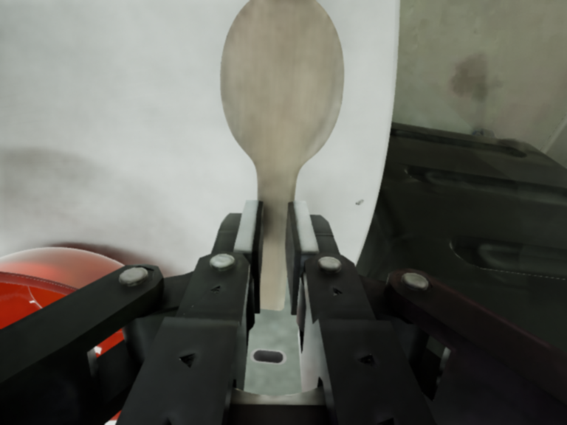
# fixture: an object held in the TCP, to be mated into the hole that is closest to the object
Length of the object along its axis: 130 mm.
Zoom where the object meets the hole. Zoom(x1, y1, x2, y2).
zoom(170, 210, 360, 400)
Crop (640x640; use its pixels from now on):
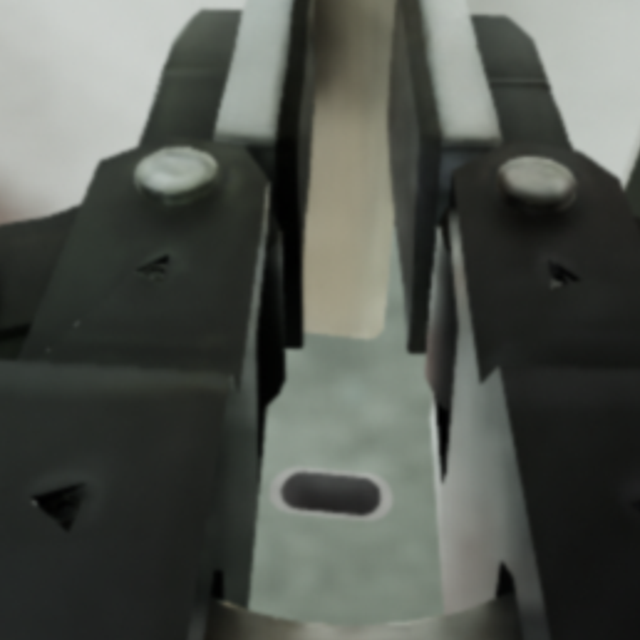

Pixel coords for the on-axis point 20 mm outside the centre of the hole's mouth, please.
(332, 412)

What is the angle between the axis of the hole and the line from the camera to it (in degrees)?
30.2

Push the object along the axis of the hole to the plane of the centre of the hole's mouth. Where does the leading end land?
(334, 412)

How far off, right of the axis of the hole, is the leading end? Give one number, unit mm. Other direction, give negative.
+0.4

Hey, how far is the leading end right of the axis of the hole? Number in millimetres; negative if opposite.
+0.4

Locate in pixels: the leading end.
(336, 325)

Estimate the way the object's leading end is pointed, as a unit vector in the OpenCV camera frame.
[-0.06, 0.75, 0.66]

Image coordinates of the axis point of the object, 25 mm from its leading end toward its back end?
(341, 221)

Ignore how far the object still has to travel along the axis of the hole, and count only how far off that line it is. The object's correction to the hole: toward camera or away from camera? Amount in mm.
Toward camera, 13.5 mm.

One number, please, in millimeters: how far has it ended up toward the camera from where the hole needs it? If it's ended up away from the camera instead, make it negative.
-13.5 mm

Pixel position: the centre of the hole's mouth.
(331, 493)

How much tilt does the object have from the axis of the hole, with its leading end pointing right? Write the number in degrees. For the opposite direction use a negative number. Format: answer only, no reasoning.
-1.0

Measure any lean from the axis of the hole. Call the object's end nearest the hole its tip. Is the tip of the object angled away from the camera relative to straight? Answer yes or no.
yes

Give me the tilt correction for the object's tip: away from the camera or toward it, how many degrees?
Toward the camera, 6.5°

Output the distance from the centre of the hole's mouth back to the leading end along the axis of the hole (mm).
21.3
